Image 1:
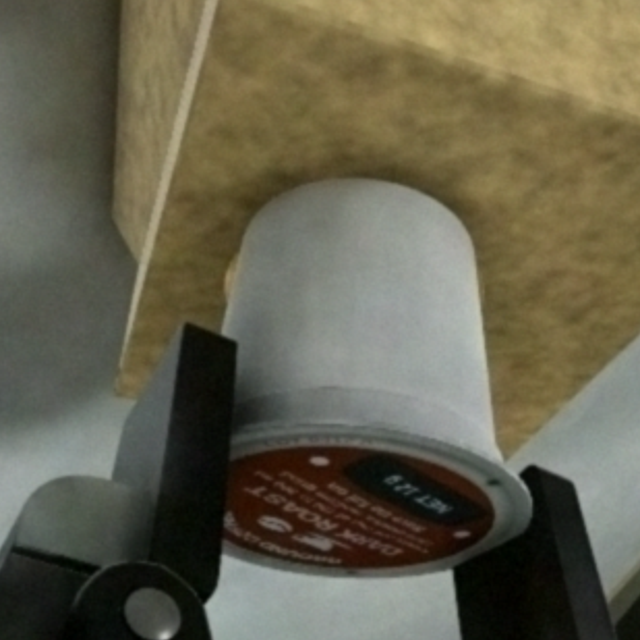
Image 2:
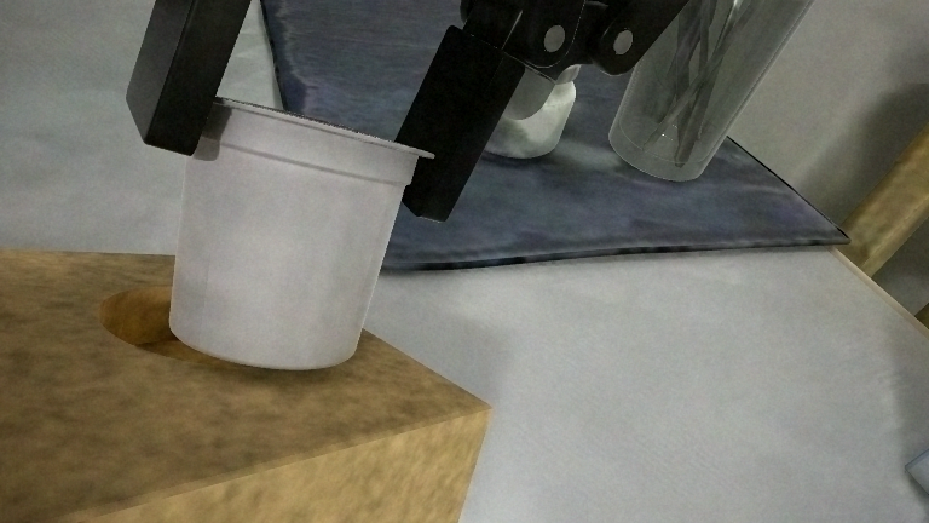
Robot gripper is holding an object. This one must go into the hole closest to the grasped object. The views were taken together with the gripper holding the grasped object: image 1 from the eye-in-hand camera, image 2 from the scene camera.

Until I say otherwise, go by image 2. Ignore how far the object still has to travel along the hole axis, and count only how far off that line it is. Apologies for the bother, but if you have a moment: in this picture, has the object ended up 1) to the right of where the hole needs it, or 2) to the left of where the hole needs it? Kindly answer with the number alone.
1
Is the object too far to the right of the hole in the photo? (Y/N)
Y
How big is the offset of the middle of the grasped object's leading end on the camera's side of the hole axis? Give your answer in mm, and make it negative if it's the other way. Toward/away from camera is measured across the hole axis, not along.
+8.2
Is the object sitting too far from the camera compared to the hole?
No
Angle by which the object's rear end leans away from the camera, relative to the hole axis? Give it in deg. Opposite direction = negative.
+3
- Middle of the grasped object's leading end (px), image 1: (358, 256)
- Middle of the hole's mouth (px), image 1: (354, 299)
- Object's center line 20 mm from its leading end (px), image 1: (351, 361)
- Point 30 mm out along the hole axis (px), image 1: (349, 451)
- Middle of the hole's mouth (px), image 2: (217, 321)
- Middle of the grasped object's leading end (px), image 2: (266, 336)
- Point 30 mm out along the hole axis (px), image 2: (246, 186)
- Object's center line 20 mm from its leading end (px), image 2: (285, 243)
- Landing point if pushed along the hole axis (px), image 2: (264, 343)
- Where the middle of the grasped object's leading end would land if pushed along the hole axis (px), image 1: (358, 248)
